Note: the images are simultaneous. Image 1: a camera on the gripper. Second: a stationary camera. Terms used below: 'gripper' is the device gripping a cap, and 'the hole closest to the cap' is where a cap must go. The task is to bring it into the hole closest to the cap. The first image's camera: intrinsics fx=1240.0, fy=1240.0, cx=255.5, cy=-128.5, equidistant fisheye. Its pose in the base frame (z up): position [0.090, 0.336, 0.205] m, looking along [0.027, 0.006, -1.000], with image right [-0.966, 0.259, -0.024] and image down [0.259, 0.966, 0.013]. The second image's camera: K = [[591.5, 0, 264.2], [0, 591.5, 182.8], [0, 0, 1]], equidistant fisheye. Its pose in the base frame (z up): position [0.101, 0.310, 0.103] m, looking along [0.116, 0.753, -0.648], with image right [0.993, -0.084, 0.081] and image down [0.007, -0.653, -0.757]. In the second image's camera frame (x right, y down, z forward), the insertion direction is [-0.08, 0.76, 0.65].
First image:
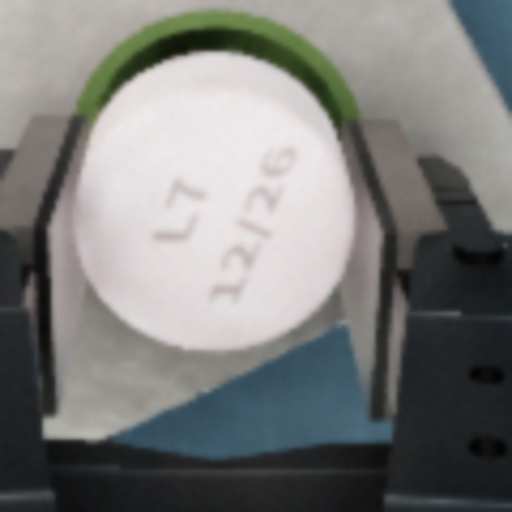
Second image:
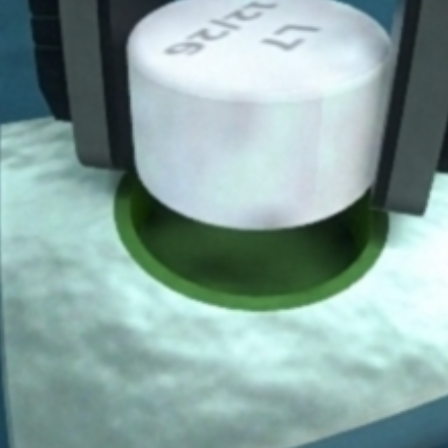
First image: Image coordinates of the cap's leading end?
(213,177)
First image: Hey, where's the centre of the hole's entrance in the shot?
(216,158)
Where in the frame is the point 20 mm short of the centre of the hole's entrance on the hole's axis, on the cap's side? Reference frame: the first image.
(206,199)
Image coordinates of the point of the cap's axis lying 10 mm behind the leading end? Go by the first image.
(215,203)
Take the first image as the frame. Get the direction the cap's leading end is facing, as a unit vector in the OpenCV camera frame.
[-0.05, -0.06, 1.00]
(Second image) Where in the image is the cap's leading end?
(256,150)
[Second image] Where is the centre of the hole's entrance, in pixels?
(252,199)
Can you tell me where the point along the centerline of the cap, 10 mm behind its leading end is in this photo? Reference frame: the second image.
(257,83)
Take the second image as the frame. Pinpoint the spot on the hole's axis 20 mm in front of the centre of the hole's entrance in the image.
(264,77)
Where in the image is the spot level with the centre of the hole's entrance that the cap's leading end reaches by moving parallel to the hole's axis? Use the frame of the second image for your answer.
(252,197)
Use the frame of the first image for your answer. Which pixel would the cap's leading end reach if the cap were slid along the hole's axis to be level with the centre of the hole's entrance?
(217,161)
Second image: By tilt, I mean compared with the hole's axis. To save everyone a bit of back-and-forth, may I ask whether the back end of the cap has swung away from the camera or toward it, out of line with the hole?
Away
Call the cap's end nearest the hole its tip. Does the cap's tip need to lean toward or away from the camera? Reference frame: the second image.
It needs to lean away from the camera.
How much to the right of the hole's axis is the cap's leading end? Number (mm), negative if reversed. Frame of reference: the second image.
-0.1
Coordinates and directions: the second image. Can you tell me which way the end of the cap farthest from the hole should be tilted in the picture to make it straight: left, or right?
Right
